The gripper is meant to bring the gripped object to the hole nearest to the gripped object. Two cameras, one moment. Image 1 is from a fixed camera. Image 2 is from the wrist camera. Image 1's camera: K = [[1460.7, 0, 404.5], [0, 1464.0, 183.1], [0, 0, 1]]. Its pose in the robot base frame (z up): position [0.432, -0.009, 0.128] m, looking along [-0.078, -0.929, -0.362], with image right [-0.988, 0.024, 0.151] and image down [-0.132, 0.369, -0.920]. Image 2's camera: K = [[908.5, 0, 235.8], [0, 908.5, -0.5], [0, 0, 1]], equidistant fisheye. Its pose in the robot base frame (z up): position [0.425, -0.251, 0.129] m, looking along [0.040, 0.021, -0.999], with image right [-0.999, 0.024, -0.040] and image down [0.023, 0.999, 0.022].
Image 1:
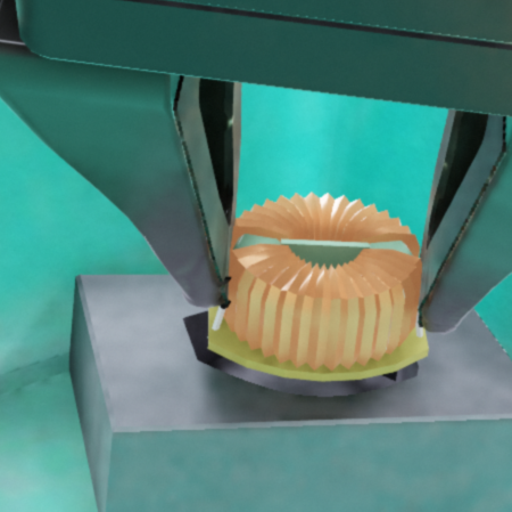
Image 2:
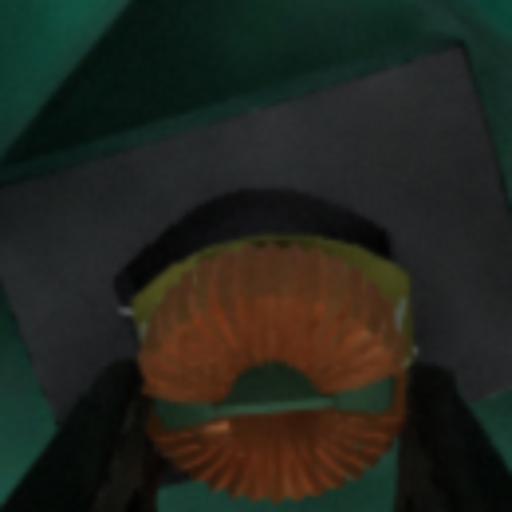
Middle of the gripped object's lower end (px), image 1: (313, 326)
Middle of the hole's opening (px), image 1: (305, 344)
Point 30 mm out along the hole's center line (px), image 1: (331, 164)
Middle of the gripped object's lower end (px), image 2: (273, 336)
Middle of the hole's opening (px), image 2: (267, 306)
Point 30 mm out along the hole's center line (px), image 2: (264, 416)
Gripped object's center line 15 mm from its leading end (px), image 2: (268, 407)
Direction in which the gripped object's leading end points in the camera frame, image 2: [0.07, -0.18, 0.98]
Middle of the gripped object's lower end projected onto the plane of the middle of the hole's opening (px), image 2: (273, 323)
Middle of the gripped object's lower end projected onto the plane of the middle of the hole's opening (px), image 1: (309, 351)
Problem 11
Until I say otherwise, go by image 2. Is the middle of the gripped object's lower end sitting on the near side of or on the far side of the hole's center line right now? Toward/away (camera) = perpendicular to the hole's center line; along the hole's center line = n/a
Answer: Far side
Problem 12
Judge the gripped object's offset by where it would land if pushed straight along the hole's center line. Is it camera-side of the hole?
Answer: No.
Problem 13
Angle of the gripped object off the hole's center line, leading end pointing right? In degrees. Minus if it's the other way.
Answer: +2
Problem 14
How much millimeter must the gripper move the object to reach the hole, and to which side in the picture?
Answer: 0.8 mm to the left
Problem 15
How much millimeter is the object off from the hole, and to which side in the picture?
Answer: 0.8 mm to the right
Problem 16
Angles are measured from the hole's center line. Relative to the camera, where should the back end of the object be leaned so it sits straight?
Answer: Toward the camera
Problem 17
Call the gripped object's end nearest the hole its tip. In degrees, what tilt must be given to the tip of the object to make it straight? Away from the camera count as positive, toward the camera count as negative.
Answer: +9°
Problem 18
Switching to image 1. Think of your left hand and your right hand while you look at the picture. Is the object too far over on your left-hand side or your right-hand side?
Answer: It's too far over on the right-hand side.
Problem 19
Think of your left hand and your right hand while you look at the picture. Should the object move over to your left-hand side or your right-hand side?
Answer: It should move over to the left-hand side.
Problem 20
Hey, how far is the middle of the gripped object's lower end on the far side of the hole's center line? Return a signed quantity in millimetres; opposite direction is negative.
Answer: -2.2
